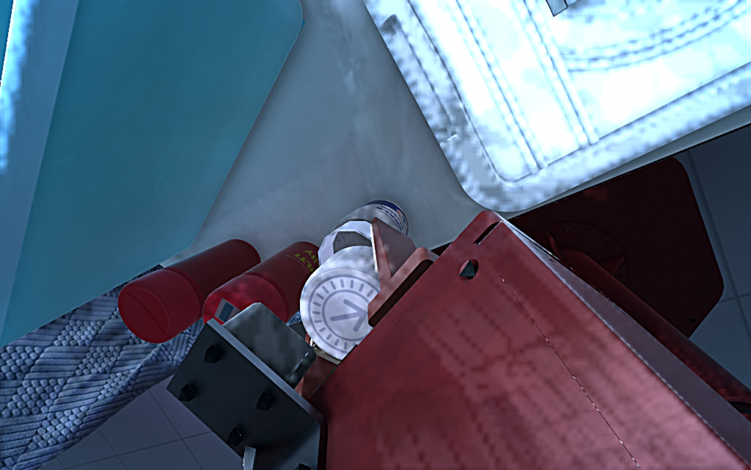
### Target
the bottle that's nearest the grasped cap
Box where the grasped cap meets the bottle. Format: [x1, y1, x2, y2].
[230, 170, 460, 400]
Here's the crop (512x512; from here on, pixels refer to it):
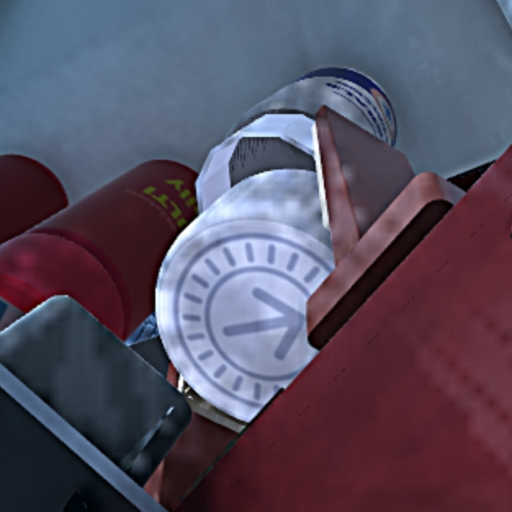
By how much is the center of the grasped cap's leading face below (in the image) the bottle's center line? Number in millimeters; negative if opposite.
+2.6
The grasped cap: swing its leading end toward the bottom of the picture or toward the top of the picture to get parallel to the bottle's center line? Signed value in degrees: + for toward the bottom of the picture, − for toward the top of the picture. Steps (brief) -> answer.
Leading end at [299, 271]
20 mm back along its center line: [270, 315]
If it were straight, that would be at [270, 317]
The difference has a component of 2.1 px toward the top of the picture
At about 4.69 px/mm, that's 2.1 / 4.69 = 0.4 mm
Its back end leans asin(0.4 / 20) = 1° that way, so its leading end points toward the bottom of the picture
Answer: -1
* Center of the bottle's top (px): [266, 203]
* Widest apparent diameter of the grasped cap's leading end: 215 px
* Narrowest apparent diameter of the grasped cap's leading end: 188 px
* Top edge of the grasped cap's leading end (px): [298, 168]
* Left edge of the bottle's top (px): [196, 197]
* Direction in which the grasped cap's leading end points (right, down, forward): [0.24, -0.25, 0.94]
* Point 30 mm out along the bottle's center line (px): [224, 250]
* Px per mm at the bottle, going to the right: 3.6
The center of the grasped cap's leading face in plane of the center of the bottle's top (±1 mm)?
No
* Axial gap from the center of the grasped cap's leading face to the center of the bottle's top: 30.7 mm
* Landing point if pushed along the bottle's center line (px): [331, 219]
